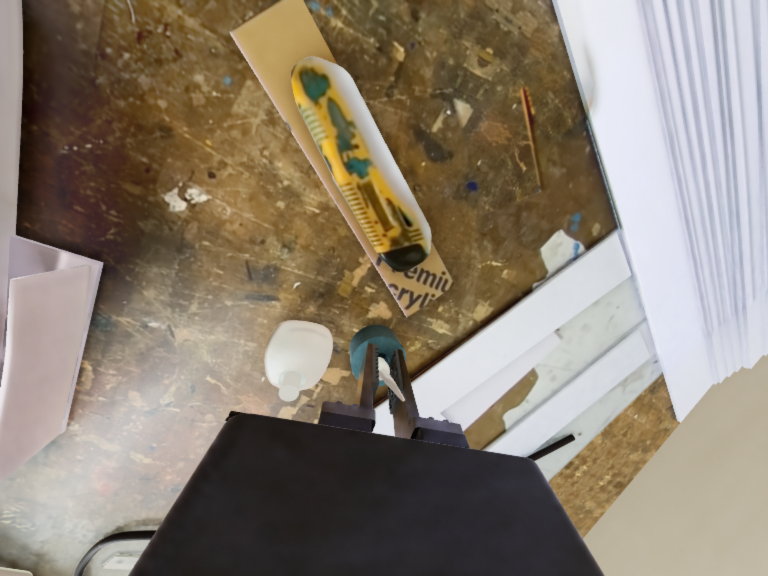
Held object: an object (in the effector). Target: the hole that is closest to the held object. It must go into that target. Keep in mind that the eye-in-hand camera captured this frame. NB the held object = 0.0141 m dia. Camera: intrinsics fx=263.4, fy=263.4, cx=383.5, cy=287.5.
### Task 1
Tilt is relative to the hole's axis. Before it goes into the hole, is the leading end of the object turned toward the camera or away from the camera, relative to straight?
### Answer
away
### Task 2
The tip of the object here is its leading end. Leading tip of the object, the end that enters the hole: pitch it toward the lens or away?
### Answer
Toward the lens
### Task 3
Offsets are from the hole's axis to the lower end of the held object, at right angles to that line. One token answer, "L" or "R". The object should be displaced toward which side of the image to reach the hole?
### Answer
R
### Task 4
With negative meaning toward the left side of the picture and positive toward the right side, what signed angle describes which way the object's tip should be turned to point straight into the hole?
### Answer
+5.4°
